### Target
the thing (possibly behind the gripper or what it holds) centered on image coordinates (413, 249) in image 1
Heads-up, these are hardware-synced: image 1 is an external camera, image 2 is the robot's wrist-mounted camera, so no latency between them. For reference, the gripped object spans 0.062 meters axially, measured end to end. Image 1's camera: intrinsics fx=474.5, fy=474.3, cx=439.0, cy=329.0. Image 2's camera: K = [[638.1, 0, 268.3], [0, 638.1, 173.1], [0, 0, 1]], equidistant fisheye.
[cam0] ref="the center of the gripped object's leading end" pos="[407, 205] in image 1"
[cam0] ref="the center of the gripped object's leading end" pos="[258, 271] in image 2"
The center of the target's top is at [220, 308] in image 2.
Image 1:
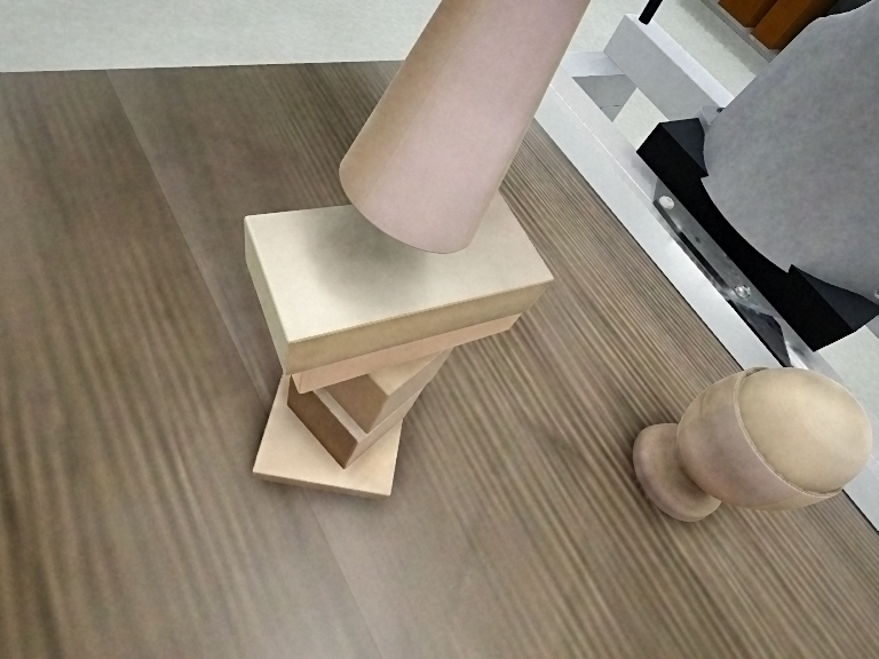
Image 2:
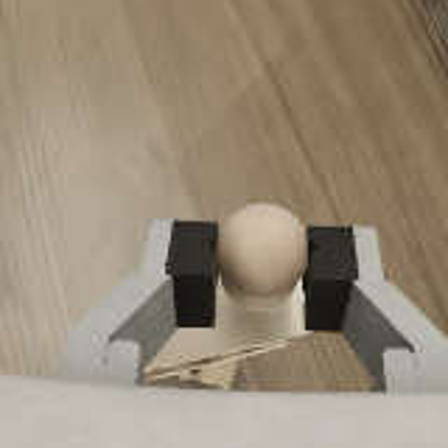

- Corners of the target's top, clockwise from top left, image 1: [242, 214], [498, 187], [556, 279], [287, 342]
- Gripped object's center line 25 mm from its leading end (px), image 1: [480, 45]
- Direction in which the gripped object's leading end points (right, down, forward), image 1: [-0.41, 0.62, 0.67]
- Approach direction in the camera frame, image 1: [-0.30, 0.50, 0.81]
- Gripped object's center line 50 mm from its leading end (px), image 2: [275, 256]
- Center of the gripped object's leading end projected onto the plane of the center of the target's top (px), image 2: [244, 284]
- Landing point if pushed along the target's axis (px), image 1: [381, 280]

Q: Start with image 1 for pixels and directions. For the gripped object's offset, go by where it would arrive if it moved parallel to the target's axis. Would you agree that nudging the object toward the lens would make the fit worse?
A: Yes

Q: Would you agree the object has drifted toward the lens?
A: Yes

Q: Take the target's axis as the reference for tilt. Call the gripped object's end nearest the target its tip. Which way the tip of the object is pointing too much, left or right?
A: It points too much to the left.

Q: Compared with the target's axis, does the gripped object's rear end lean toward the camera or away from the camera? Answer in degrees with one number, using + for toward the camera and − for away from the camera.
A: -12

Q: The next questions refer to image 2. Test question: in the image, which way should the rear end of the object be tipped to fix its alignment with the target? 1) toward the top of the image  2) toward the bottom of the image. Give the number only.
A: 1

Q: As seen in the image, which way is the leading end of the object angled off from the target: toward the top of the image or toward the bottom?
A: top
